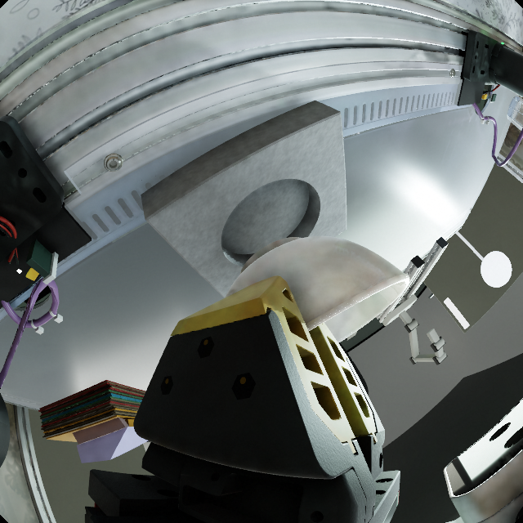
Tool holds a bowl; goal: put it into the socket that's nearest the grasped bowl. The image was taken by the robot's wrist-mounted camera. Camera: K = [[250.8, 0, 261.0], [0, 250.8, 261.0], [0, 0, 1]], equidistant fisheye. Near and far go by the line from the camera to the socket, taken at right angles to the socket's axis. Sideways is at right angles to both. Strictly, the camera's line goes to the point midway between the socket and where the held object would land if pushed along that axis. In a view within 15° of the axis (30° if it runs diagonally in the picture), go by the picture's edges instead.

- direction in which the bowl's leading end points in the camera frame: [-0.42, -0.76, 0.49]
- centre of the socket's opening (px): [274, 228]
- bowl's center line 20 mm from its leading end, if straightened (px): [291, 287]
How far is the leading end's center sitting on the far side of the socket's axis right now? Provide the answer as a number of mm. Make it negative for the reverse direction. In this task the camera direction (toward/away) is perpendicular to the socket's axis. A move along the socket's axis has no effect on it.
-14.1
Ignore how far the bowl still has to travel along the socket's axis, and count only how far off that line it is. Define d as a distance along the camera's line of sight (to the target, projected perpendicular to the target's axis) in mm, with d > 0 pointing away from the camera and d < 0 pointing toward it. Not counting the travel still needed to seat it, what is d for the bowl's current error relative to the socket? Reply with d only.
-14.1
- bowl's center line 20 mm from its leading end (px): [290, 289]
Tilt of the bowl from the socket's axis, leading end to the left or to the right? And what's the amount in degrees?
3° right
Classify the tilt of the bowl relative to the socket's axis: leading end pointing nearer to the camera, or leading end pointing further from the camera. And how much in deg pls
4° nearer
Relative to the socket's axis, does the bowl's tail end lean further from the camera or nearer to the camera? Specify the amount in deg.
4° further
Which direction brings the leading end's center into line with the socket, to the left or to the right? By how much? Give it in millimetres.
14.0 mm right
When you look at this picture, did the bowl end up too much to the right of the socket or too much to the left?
left
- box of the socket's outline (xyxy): [221, 178, 320, 267]
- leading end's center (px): [275, 263]
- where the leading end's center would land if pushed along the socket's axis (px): [252, 229]
